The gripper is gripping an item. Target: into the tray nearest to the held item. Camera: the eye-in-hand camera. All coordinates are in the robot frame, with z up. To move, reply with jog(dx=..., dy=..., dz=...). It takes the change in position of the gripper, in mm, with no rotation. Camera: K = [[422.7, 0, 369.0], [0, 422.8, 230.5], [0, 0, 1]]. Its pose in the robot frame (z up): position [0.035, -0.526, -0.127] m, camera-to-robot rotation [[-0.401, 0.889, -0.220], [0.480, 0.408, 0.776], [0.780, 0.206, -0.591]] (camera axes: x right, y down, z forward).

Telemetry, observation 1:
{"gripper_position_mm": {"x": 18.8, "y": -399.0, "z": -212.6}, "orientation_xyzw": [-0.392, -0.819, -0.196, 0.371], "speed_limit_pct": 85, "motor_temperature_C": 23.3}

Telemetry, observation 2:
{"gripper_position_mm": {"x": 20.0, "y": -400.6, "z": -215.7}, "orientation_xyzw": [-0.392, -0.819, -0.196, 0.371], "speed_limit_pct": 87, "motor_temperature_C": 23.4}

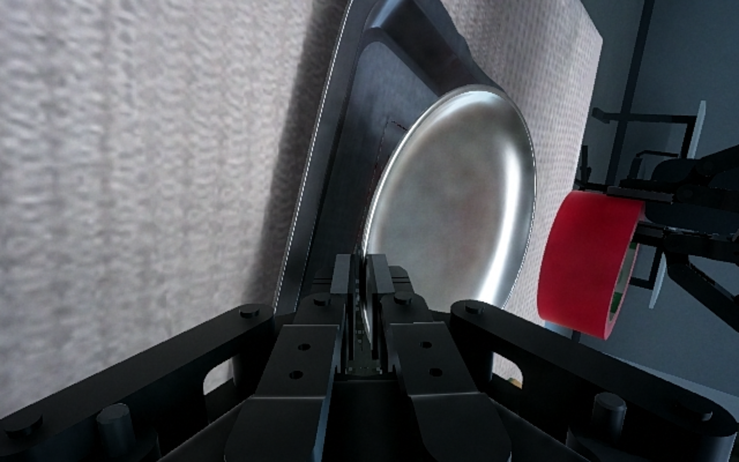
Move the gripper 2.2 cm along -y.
jog(dx=0.0, dy=-22.0, dz=0.0)
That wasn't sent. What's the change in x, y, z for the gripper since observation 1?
{"x": 1.2, "y": -1.6, "z": -3.1}
